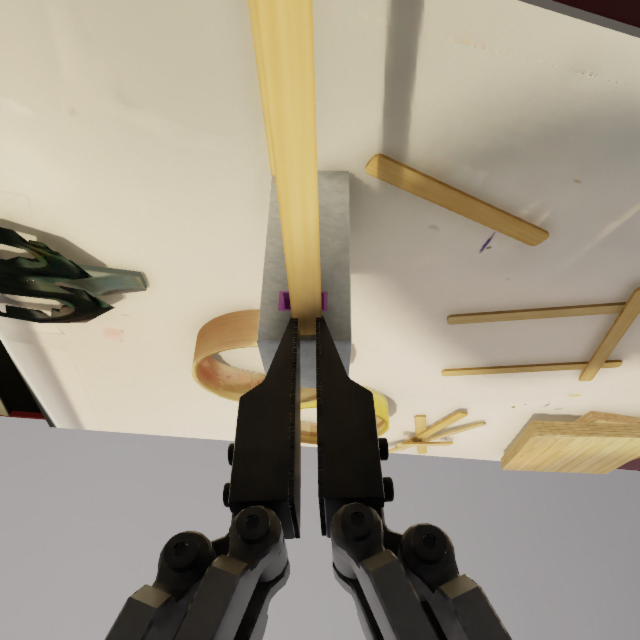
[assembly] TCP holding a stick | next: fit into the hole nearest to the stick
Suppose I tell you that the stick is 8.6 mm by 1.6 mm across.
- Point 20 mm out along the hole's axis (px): [300, 263]
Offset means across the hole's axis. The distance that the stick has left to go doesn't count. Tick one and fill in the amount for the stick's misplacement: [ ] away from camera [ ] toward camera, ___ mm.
Toward camera, 13.3 mm
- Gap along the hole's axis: 2.9 mm
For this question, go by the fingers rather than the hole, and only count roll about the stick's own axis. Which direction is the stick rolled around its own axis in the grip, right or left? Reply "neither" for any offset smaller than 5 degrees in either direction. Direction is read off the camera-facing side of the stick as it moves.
neither
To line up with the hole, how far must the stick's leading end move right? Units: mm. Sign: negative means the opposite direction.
-0.8
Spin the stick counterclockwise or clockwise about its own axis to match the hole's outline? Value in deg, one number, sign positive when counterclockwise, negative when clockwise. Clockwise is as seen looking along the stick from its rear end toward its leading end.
-2
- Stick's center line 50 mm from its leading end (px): [299, 209]
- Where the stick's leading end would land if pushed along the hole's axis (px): [308, 337]
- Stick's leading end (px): [308, 332]
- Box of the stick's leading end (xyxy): [294, 330, 321, 335]
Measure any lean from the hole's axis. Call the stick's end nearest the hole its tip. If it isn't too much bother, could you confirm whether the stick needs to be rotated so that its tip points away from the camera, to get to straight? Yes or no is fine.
Yes
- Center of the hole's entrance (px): [303, 301]
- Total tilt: 4 degrees
